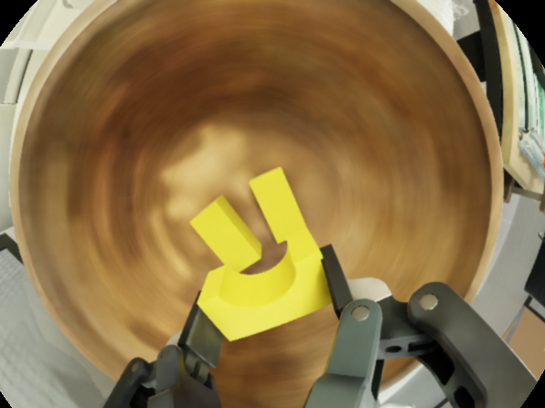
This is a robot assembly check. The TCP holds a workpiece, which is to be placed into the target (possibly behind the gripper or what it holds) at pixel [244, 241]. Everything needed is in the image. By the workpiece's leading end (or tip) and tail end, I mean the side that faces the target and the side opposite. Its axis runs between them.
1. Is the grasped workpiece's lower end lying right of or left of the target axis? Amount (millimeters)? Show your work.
Leading end at (267, 271), target at (244, 241)
Gap along the axis ≈ 7.2 mm
Pushed straight in, it lands at (267, 265)
Its miss has a component of 24.5 px right
Scale that way ≈ 1.73 px/mm
Offset = 24.5 / 1.73 = 14.2 mm
Answer: 14.2 mm right

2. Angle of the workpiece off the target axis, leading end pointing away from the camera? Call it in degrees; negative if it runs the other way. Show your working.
Leading end at (267, 271)
20 mm back along its center line: (268, 292)
If it were straight, that would be at (267, 292)
The difference has a component of 0.6 px farther from the camera
At about 1.65 px/mm, that's 0.6 / 1.65 = 0.4 mm
Its tail end leans asin(0.4 / 20) = 1° that way, so its leading end points closer to the camera
Answer: -1

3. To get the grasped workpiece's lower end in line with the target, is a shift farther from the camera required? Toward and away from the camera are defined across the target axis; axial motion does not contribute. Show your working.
Leading end at (267, 271), target at (244, 241)
Gap along the axis ≈ 7.2 mm
Pushed straight in, it lands at (267, 265)
Its miss has a component of 22.0 px farther from the camera
Scale that way ≈ 1.55 px/mm
Offset = 22.0 / 1.55 = 14.2 mm
Answer: No

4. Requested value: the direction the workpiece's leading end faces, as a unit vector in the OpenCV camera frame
[-0.03, -0.31, 0.95]

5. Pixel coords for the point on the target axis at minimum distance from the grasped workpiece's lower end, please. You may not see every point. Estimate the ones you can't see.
(243, 246)

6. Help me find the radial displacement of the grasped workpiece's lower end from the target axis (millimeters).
20.0
